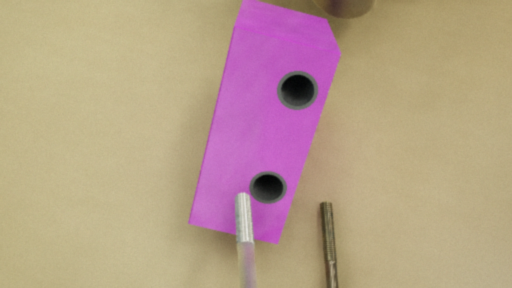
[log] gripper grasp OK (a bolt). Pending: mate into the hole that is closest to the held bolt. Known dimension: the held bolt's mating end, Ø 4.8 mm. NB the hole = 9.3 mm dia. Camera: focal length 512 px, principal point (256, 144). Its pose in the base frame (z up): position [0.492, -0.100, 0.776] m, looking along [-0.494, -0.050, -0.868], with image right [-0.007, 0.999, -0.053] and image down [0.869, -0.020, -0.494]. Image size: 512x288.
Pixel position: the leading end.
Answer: (242, 198)
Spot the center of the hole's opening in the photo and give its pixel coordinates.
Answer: (268, 187)
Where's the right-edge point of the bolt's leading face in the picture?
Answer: (250, 198)
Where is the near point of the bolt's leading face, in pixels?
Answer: (242, 191)
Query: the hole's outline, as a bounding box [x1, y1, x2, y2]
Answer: [252, 174, 283, 200]
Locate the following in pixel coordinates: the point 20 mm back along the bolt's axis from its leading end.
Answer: (245, 238)
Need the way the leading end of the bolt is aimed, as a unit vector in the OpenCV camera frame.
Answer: [-0.06, -0.44, 0.90]
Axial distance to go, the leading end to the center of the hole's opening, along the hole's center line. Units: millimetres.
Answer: 2.7 mm
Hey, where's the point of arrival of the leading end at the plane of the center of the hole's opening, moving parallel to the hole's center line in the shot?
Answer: (243, 193)
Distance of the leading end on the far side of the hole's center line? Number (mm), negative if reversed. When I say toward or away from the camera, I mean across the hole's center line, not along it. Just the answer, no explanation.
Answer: 2.7
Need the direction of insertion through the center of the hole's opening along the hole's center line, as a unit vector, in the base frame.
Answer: [-0.82, 0.00, -0.57]
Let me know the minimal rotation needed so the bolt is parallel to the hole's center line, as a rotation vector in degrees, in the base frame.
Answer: [3, -1, -4]
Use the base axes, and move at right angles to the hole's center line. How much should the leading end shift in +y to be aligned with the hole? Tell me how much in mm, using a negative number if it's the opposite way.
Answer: 7.8
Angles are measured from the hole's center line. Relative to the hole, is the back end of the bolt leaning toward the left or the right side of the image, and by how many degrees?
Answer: Toward the right side, 6 degrees
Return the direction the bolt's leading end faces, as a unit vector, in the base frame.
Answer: [-0.83, -0.09, -0.56]
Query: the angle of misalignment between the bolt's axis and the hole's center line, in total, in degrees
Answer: 6 degrees
